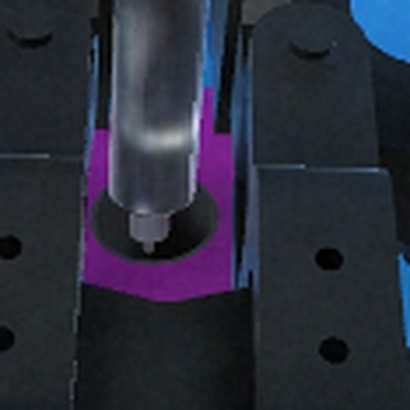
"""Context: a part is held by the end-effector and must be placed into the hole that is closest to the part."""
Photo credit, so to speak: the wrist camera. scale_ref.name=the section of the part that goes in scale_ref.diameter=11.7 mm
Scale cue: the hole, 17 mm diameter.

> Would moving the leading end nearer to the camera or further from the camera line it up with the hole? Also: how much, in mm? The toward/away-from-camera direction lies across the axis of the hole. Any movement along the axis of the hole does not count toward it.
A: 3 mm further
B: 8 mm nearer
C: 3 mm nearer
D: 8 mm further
D
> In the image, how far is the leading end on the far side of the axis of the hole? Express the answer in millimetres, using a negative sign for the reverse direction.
-8
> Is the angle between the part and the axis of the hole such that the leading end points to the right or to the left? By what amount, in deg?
left, 3.9 deg
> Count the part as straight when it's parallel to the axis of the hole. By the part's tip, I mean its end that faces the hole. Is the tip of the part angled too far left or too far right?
Too far left
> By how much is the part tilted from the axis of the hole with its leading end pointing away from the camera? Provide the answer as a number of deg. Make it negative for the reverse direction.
-11.6
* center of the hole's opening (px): (154, 215)
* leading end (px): (147, 251)
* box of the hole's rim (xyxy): [94, 173, 213, 260]
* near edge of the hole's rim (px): (155, 261)
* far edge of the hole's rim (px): (153, 173)
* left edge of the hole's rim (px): (94, 217)
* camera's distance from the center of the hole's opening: 23.5 cm
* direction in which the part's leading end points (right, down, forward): [-0.07, 0.90, 0.42]
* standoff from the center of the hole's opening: 2 mm
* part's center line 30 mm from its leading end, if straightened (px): (143, 89)
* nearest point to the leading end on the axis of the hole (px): (154, 207)
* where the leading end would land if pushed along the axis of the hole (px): (148, 260)
